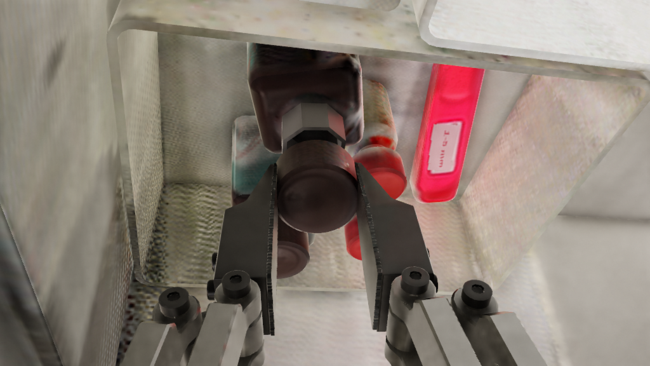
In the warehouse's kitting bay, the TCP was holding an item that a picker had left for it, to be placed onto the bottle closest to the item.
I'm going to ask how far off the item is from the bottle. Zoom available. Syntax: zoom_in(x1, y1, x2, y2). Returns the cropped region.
zoom_in(250, 110, 410, 270)
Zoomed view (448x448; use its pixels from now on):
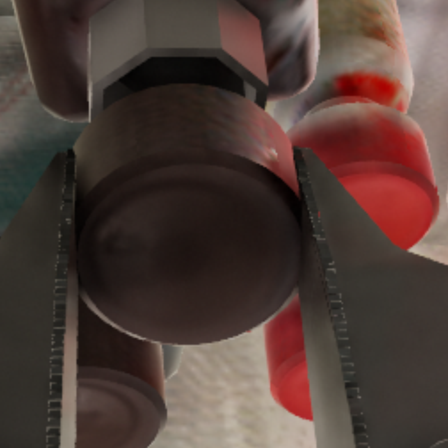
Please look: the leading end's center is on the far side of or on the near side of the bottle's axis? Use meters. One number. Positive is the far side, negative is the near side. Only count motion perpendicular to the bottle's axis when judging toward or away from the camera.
0.002
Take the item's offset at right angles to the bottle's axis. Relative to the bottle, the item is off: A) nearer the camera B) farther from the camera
B
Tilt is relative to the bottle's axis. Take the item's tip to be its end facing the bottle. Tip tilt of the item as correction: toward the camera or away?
As correction, the tip should be tilted 14° toward the camera.
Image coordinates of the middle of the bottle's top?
[178, 112]
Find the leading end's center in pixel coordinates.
[182, 180]
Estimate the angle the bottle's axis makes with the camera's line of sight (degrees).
46
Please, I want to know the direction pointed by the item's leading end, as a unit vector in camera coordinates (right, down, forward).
[-0.06, -0.58, 0.81]
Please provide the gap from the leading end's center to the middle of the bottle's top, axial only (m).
0.009
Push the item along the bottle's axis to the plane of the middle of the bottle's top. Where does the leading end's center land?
[177, 125]
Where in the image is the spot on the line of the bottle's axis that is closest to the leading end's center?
[183, 167]
